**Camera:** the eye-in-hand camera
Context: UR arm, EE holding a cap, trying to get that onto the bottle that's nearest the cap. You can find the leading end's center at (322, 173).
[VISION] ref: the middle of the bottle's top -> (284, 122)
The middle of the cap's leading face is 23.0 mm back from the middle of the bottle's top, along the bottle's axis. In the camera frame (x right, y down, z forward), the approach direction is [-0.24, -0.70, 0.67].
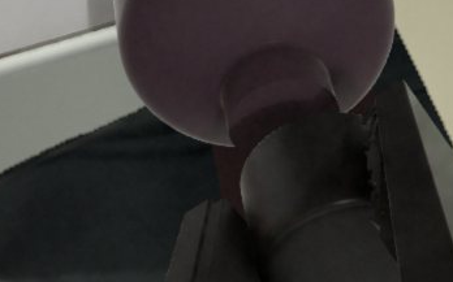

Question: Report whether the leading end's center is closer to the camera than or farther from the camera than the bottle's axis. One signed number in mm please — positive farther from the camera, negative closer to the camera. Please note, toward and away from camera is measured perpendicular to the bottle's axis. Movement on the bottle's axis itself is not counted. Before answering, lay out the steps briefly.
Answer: Leading end at (322, 173), bottle at (284, 122)
Gap along the axis ≈ 23.0 mm
Pushed straight on, it lands at (299, 99)
Its miss has a component of 18.4 px closer to the camera
Scale that way ≈ 3.14 px/mm
Offset = 18.4 / 3.14 = 5.9 mm
Answer: -5.9
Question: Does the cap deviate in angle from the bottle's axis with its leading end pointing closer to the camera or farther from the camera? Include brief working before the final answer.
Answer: If it were straight, the cap would be seen about 49° from end-on
It's seen about 47° from end-on
Its tail end leans 49 - 47 = 2° closer to the camera, so its leading end points farther from the camera
Answer: farther
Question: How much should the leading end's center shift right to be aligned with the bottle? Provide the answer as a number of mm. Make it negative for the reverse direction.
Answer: -4.7
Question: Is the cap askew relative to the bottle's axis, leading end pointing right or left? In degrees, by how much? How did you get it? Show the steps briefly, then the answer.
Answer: Leading end at (322, 173)
20 mm back along its center line: (343, 247)
If it were straight, that would be at (345, 249)
The difference has a component of 1.1 px left
At about 5.25 px/mm, that's 1.1 / 5.25 = 0.2 mm
Its tail end leans asin(0.2 / 20) = 1° that way, so its leading end points right
Answer: right, 1 deg
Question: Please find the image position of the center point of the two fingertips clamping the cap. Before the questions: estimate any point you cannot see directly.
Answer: (331, 202)
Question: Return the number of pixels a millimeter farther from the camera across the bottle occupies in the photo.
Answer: 3.1
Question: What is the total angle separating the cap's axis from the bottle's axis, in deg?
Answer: 2 deg
